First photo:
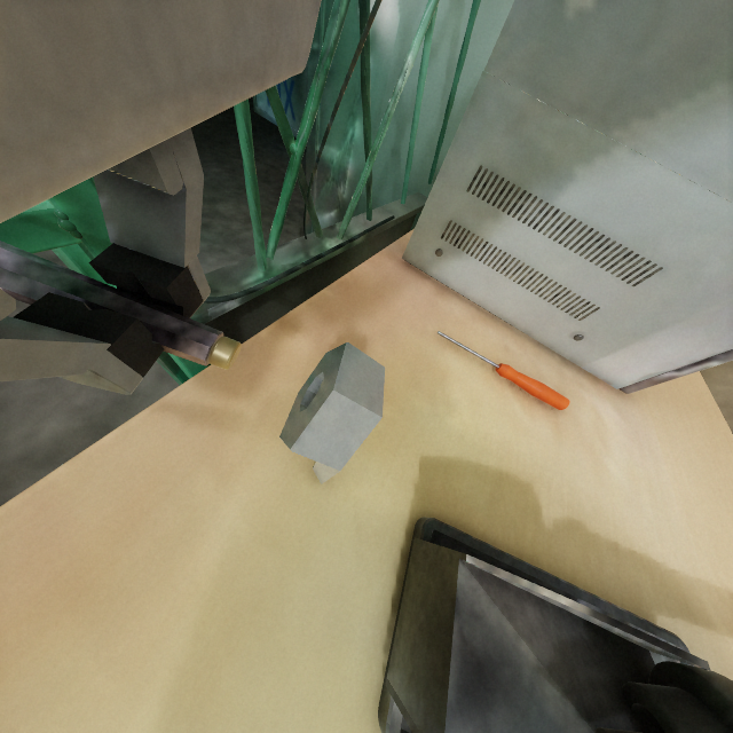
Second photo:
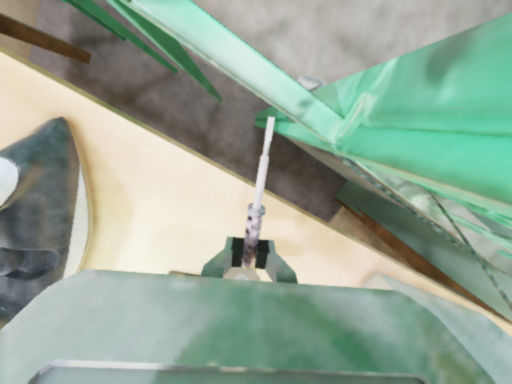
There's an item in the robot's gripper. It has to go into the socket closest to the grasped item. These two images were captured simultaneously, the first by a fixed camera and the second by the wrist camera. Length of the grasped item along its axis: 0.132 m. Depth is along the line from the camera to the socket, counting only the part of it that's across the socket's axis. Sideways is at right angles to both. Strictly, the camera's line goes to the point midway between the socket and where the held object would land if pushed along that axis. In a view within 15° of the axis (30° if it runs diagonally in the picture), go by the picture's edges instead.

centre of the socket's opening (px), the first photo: (311, 391)
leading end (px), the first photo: (235, 356)
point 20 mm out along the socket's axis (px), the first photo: (256, 362)
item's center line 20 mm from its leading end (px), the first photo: (164, 329)
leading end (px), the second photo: (246, 264)
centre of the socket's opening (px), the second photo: (240, 281)
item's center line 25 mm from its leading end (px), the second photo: (249, 249)
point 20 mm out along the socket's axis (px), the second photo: (244, 274)
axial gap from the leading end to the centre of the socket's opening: 26.4 mm
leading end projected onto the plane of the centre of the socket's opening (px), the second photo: (242, 275)
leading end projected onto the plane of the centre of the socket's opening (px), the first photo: (305, 393)

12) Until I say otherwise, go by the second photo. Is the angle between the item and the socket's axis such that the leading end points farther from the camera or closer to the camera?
closer

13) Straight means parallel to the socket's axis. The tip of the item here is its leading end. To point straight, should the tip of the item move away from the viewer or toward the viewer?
away

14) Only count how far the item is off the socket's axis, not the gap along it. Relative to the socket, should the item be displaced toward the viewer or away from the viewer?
Toward the viewer

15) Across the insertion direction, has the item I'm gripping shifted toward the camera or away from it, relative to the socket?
It has shifted away from the camera.

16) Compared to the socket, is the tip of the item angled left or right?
Right.

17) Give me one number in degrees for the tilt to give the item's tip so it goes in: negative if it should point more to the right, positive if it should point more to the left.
+8°
